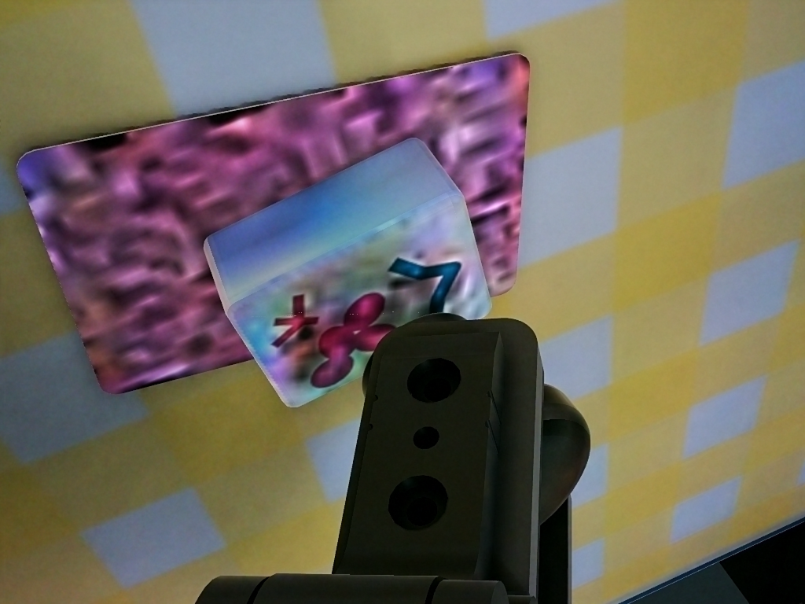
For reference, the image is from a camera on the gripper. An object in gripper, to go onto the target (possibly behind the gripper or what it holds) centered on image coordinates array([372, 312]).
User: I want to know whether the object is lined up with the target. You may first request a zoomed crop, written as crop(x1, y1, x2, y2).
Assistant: crop(130, 30, 630, 530)
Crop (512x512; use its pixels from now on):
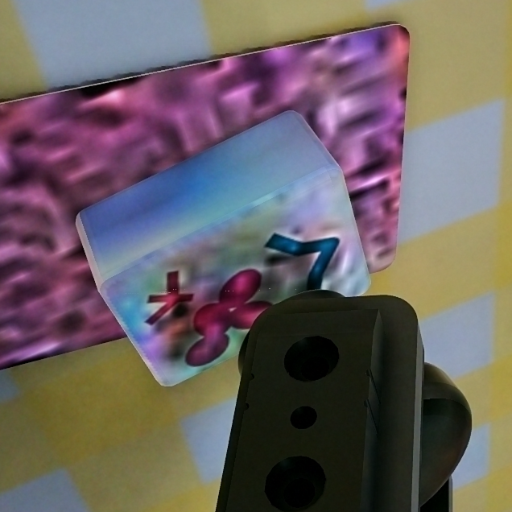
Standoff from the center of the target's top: 12.8 mm
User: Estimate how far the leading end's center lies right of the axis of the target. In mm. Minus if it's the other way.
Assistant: +2.9
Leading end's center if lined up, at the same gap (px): (276, 341)
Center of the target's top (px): (248, 289)
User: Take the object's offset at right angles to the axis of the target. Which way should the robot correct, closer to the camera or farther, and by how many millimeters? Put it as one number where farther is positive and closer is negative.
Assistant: -2.0 mm
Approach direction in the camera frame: [-0.36, -0.63, 0.69]
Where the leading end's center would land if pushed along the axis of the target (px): (268, 288)
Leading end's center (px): (296, 340)
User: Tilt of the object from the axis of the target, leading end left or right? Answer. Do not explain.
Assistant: Left
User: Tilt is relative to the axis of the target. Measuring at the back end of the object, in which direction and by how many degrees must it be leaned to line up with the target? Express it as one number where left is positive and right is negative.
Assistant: +4°
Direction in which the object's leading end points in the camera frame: [-0.43, -0.60, 0.68]
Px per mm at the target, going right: 6.0
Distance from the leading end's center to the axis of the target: 3.5 mm
